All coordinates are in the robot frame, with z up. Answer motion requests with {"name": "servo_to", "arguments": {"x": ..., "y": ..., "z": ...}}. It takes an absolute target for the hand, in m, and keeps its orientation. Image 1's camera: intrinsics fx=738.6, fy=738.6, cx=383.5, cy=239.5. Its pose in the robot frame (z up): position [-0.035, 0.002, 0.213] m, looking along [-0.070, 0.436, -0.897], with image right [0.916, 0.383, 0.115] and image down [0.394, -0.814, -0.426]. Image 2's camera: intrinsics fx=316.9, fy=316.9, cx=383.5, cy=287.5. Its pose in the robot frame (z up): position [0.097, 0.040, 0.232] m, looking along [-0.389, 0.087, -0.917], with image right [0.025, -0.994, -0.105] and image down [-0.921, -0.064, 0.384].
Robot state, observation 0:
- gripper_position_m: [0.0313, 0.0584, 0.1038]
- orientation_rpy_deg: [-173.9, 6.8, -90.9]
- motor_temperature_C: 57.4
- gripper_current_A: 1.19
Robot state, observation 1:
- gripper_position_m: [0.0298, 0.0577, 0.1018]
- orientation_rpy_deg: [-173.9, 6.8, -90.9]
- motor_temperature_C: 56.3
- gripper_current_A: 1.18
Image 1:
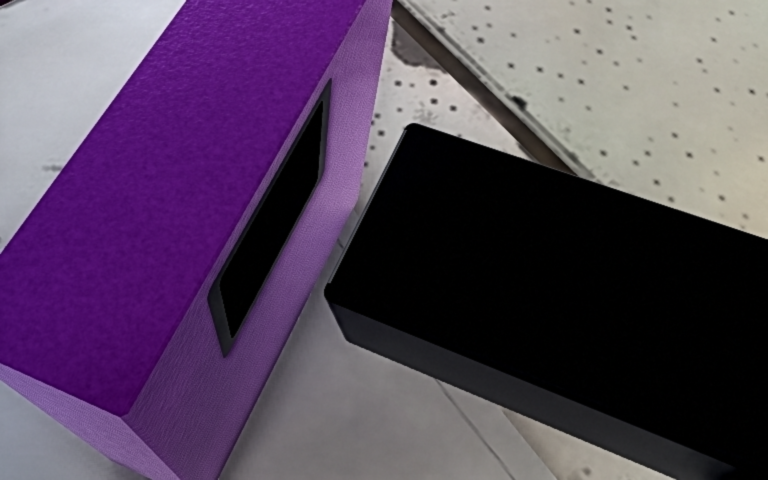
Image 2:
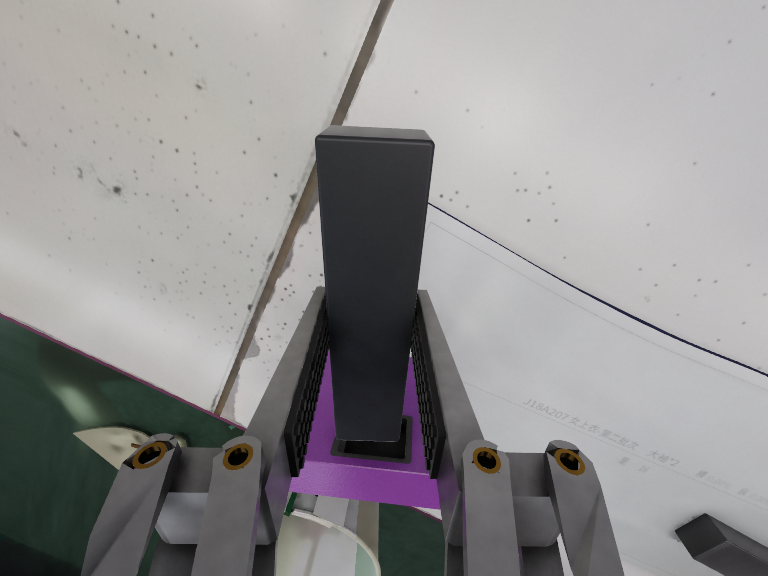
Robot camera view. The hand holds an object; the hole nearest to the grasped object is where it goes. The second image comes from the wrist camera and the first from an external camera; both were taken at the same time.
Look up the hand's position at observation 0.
[0.0313, 0.0584, 0.1038]
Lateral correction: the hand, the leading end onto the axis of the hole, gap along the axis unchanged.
{"name": "servo_to", "arguments": {"x": 0.0298, "y": 0.0554, "z": 0.0944}}
